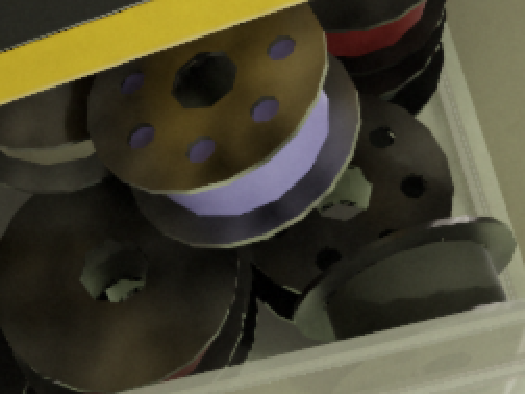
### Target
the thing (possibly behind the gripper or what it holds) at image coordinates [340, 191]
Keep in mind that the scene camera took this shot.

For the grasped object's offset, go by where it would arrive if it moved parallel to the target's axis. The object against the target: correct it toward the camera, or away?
away

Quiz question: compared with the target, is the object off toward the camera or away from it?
Toward it

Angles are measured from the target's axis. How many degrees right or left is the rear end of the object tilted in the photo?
17° left.

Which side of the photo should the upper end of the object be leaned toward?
The right.

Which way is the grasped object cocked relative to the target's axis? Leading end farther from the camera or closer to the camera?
closer

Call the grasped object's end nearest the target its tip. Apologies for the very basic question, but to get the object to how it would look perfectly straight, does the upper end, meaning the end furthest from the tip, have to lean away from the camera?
No

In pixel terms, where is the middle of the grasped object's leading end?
[244, 139]

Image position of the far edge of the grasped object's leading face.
[242, 42]

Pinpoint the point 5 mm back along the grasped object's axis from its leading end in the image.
[221, 105]

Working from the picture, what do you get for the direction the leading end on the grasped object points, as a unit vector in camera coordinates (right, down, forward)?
[0.33, 0.64, 0.69]

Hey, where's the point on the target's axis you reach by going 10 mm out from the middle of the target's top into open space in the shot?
[338, 140]

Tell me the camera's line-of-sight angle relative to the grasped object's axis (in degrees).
41

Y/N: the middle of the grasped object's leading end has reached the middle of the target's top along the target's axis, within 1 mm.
no

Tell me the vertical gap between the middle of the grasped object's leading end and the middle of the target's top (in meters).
0.015

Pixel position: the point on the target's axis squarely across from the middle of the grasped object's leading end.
[336, 115]

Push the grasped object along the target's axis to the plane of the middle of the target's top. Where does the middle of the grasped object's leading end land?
[254, 213]

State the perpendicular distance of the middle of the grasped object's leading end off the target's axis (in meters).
0.008

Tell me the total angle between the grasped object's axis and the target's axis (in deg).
19
